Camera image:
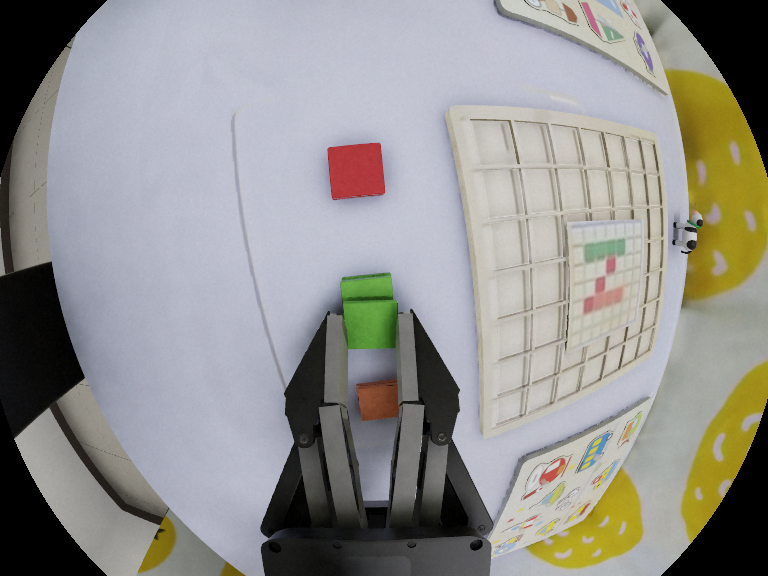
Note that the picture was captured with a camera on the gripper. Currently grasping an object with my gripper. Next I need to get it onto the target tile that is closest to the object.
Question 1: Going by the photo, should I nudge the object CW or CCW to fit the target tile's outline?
Nudge it 4° CCW.
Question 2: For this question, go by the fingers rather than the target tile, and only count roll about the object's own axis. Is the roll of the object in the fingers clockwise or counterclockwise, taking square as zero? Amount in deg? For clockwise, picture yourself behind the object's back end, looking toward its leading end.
0 degrees
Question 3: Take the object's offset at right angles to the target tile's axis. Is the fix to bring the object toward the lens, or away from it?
Toward the lens, 9 mm.
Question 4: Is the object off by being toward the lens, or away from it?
Away from the lens, 9 mm.
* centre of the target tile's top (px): (368, 304)
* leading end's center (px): (371, 324)
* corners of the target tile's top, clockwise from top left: (339, 282), (391, 276), (395, 325), (345, 330)
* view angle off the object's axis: 28 degrees
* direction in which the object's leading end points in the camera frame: [-0.03, -0.36, 0.93]
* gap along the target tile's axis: 6 mm
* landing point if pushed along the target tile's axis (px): (370, 320)
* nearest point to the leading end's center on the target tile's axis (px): (368, 307)
